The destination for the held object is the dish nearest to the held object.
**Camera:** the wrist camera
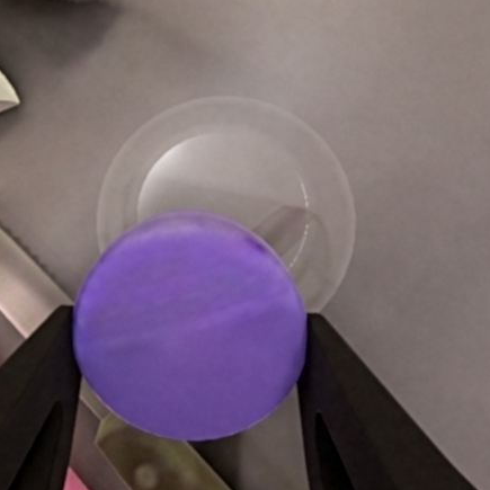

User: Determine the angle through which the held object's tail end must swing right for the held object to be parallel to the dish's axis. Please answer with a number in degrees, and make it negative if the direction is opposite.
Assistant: 0

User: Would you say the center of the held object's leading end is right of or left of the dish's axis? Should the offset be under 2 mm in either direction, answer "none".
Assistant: left

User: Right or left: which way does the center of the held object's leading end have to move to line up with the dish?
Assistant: right

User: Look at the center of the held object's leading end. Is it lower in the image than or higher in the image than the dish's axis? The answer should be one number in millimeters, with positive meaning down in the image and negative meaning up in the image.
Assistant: +12.6

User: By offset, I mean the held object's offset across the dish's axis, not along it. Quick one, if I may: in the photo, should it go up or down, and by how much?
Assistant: Up, 12.6 mm

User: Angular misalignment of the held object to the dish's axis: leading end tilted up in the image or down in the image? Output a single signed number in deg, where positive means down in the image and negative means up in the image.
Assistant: -5

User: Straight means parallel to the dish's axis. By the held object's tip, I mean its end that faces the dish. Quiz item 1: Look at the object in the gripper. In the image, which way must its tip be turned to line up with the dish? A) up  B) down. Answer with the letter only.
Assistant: B
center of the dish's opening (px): (222, 225)
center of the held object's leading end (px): (189, 294)
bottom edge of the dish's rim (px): (221, 343)
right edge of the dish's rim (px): (348, 227)
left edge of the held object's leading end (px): (100, 292)
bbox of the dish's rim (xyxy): [105, 104, 346, 341]
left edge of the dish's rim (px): (103, 223)
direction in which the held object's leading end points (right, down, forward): [0.08, -0.15, 0.99]
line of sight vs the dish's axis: 10 degrees
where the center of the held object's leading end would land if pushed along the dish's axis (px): (190, 277)
